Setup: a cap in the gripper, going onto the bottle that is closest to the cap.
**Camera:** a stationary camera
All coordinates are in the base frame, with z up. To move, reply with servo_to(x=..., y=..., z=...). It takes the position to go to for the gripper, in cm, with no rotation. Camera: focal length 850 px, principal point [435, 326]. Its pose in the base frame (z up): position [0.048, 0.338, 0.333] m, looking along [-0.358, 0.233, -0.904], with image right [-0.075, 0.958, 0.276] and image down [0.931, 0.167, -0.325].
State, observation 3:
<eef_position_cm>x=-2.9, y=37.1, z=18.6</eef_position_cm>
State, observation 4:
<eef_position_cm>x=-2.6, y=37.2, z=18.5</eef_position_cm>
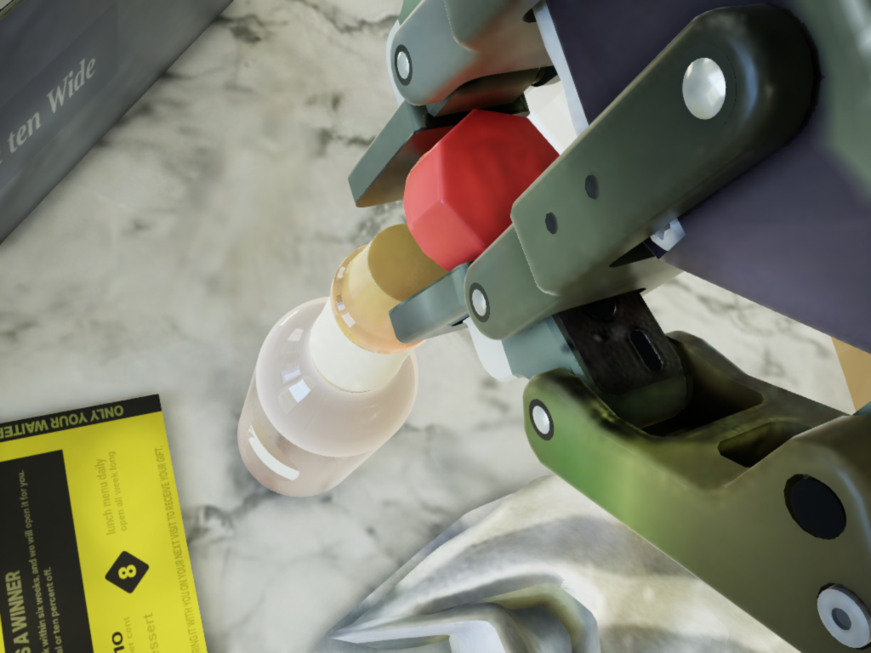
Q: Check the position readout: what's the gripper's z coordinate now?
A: 18.5 cm
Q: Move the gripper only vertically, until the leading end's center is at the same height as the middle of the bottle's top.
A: servo_to(x=-2.6, y=37.2, z=15.1)
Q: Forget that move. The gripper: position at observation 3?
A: x=-2.9, y=37.1, z=18.6
